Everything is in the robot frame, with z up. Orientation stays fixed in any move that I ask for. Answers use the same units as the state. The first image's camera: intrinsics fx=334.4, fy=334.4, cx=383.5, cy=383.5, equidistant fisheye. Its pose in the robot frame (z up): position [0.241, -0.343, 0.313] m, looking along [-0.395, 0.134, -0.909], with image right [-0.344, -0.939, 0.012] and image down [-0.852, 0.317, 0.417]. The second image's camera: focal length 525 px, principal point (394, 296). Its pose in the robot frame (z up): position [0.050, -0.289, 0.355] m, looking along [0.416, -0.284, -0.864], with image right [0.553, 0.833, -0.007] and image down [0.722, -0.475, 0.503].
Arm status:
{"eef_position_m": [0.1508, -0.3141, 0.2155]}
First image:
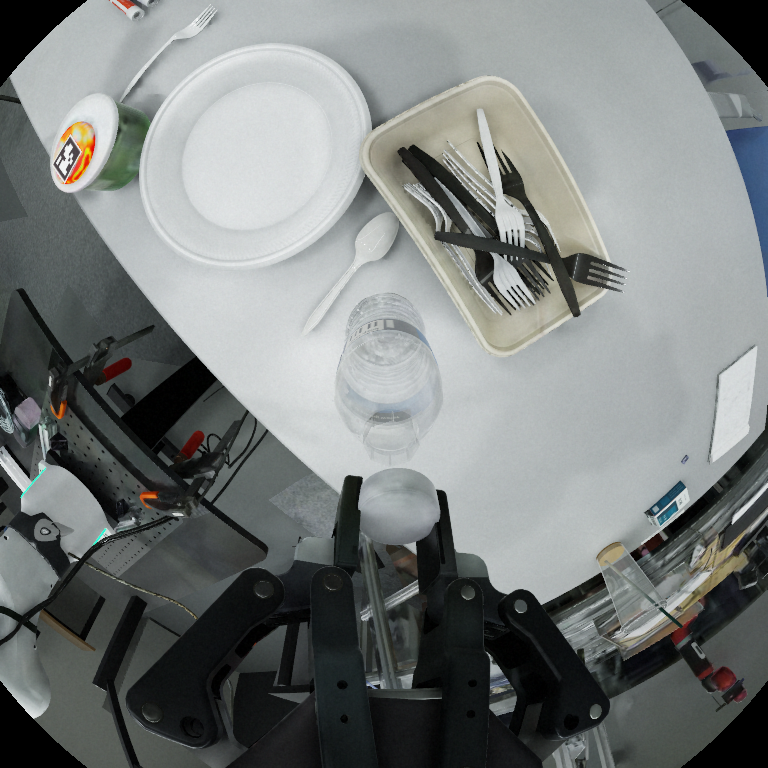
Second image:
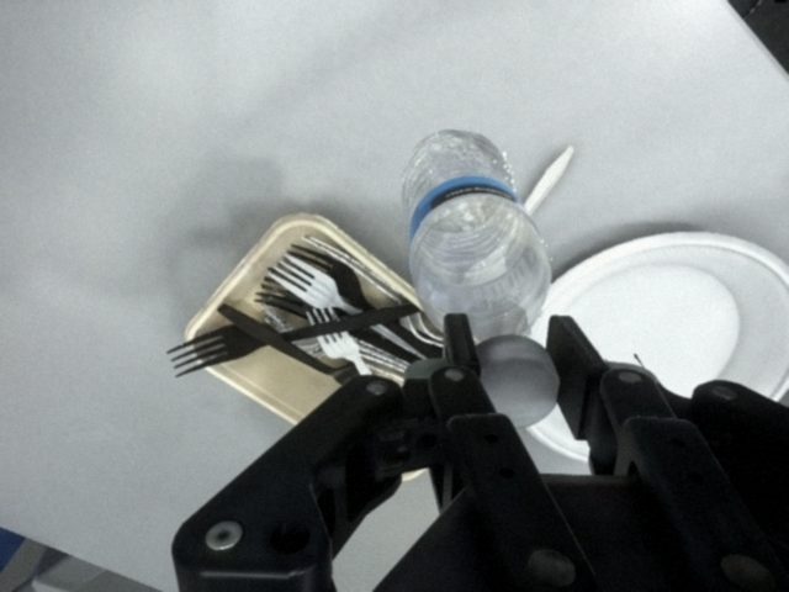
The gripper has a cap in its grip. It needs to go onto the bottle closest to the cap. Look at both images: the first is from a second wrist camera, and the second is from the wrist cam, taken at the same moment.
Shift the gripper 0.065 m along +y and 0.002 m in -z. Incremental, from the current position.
[0.0000, 0.0650, -0.0020]
